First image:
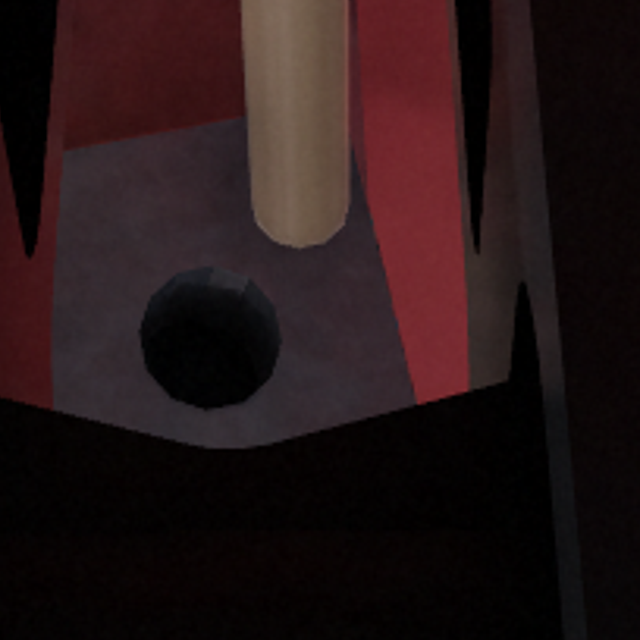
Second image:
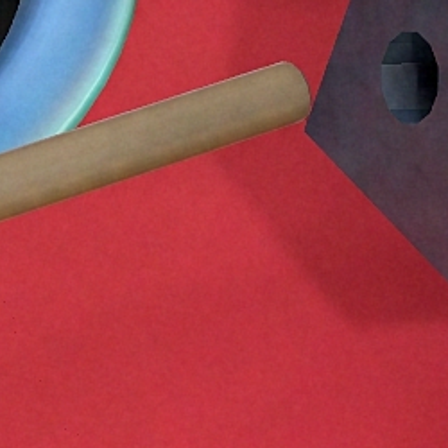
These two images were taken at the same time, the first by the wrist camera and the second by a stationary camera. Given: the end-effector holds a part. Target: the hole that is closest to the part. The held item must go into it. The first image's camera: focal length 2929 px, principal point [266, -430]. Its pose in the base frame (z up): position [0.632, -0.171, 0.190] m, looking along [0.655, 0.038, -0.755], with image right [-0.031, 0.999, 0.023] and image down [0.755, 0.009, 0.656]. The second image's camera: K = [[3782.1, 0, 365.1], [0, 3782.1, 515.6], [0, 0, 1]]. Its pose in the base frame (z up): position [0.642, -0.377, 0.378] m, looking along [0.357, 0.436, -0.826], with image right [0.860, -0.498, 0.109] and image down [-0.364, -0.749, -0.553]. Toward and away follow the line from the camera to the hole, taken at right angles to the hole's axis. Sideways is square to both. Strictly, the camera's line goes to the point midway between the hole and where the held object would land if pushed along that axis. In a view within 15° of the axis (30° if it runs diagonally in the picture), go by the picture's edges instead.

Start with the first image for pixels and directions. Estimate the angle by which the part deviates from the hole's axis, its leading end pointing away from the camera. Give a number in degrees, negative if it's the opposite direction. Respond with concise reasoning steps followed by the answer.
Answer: Leading end at [300, 207]
20 mm back along its center line: [296, 55]
If it were straight, that would be at [335, 121]
The difference has a component of 50.0 px away from the camera
At about 15.02 px/mm, that's 50.0 / 15.02 = 3.3 mm
Its tail end leans asin(3.3 / 20) = 9° that way, so its leading end points towards the camera
So: -9

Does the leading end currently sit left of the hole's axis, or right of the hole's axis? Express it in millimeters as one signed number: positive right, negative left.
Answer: 2.6

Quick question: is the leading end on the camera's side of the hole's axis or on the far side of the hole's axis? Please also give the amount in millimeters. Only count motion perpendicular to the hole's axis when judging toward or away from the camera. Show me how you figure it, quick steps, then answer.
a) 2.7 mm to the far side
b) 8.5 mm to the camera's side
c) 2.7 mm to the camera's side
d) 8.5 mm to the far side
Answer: The first image: leading end at [300, 207], hole at [210, 337]
The second image: leading end at [295, 90], hole at [409, 77]
Let g be the gap along the axis, d the offset away from the first image's camera, and s the offset to the right in the first image
s ≈ 2.6 mm
In the first image it looks 10.3 mm out along the axis: 0.24 g + 0.97 d - 0.02 s = 10.3
In the second image it looks 12.3 mm out along the axis: 0.78 g + 0.57 d + 0.25 s = 12.3
Solving: g = 8.7 mm, d = 8.5 mm
So: d
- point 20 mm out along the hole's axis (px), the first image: [236, 264]
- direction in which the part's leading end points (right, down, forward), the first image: [0.02, 0.65, 0.76]
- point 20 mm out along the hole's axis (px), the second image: [258, 81]
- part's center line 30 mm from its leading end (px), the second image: [60, 167]
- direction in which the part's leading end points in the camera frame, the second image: [0.81, -0.32, 0.50]
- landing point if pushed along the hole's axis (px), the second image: [359, 88]
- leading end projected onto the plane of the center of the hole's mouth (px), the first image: [287, 240]
